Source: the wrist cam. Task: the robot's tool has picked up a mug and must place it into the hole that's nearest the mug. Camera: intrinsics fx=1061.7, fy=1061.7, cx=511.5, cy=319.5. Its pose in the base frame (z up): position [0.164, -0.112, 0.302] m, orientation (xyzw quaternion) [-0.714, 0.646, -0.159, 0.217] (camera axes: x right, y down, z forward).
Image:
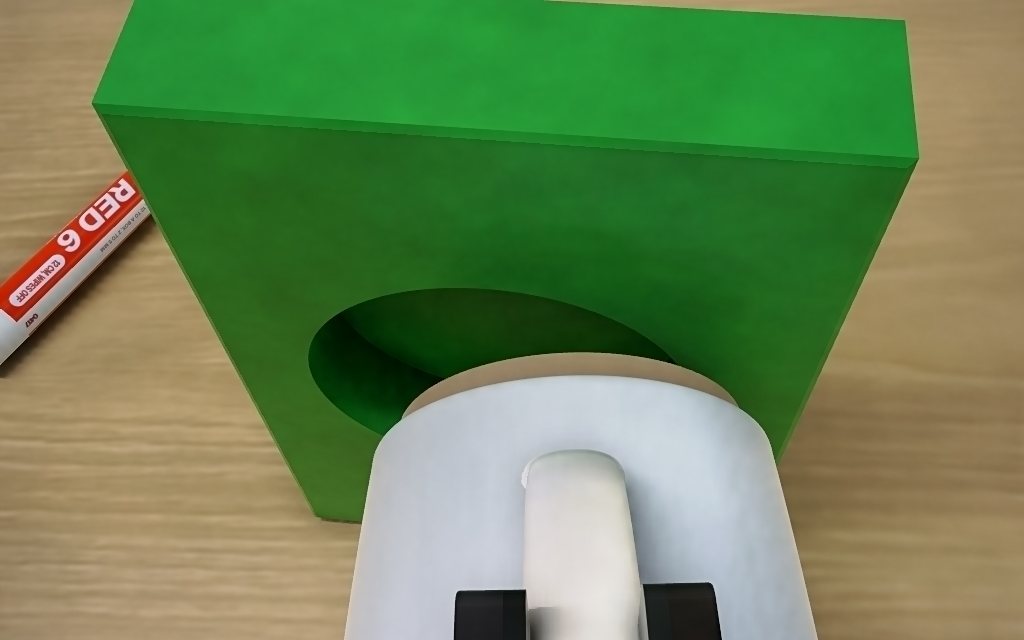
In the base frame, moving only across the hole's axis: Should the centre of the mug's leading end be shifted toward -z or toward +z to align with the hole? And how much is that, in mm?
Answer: 6.5 mm -z
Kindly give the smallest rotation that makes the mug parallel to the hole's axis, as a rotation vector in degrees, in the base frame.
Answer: [0, 0, -7]
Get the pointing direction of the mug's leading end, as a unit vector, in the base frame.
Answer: [0.99, 0.12, 0.00]
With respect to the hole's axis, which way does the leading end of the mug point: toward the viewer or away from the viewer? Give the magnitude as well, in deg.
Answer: 0°
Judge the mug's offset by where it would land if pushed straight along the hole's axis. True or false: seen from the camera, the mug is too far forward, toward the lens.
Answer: True
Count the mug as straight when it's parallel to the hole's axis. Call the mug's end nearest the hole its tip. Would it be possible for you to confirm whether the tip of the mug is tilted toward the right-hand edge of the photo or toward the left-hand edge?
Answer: It is tilted toward the left-hand edge.
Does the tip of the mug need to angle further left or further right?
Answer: Further right
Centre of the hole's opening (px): (498, 391)
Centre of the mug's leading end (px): (569, 433)
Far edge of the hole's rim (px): (494, 466)
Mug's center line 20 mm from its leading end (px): (573, 526)
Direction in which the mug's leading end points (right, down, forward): [-0.01, -0.86, 0.51]
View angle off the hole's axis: 63°
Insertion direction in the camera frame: [0.11, -0.85, 0.51]
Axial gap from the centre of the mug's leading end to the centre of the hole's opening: 11.6 mm
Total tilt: 7°
